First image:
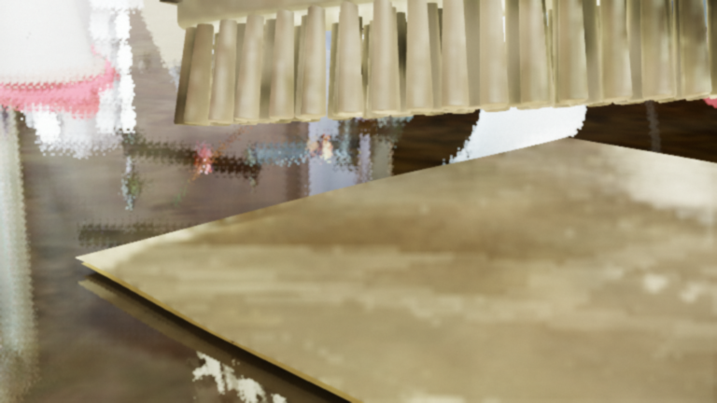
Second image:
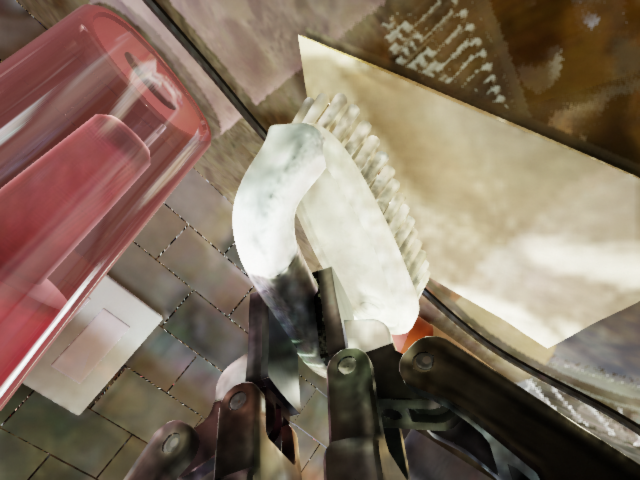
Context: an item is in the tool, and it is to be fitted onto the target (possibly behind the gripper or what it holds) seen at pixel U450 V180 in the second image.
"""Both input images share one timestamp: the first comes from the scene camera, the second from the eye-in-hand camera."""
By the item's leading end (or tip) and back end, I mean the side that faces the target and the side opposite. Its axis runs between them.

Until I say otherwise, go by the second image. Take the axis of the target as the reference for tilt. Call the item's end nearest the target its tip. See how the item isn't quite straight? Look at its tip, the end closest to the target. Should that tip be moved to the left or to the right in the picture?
Right

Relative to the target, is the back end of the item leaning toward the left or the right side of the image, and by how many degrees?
Toward the right side, 4 degrees

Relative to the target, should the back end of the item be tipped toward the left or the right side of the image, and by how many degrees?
Toward the left side, 4 degrees

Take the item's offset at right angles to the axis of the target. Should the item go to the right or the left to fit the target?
It should go to the right.

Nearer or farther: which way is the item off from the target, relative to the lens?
Farther

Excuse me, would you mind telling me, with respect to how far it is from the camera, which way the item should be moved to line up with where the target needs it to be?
Nearer the camera

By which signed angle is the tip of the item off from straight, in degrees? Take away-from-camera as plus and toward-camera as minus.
+13°

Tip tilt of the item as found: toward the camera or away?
As found, the tip is tilted 13° away from the camera.

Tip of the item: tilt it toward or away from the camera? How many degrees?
Toward, 13°
